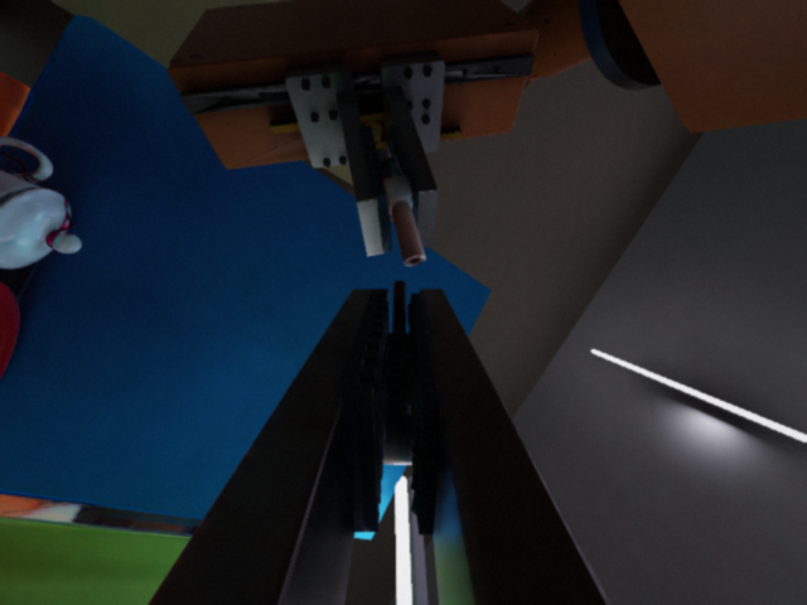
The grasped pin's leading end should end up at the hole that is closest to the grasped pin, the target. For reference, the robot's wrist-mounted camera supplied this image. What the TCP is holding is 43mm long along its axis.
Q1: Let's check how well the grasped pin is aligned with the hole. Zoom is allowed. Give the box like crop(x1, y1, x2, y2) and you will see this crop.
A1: crop(330, 240, 500, 410)
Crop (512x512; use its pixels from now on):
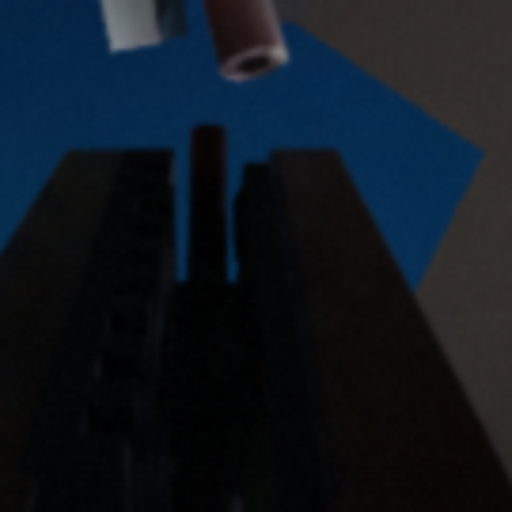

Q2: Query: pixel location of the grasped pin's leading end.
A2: (208, 128)

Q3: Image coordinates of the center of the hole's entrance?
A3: (253, 62)

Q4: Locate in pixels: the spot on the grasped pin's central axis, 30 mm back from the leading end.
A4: (205, 483)

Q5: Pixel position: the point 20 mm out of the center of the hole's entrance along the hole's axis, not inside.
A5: (299, 269)

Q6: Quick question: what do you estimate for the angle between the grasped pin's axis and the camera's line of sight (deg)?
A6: 64°

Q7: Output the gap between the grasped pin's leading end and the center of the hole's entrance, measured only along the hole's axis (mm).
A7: 6.0 mm

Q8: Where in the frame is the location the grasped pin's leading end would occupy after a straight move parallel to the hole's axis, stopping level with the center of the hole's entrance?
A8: (197, 69)

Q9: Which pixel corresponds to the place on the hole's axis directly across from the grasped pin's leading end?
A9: (266, 120)

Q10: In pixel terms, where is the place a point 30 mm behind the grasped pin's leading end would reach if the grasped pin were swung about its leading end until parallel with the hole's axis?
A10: (277, 476)

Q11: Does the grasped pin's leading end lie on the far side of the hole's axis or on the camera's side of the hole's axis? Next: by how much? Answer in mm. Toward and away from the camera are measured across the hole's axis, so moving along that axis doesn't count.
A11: Camera's side, 1.0 mm

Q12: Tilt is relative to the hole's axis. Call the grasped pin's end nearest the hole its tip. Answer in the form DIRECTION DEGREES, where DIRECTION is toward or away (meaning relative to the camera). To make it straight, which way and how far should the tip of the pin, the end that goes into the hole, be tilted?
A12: toward 3

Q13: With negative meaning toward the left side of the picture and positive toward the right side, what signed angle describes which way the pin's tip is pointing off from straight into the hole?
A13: +11°

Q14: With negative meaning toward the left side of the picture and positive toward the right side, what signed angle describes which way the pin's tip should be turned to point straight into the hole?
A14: -11°
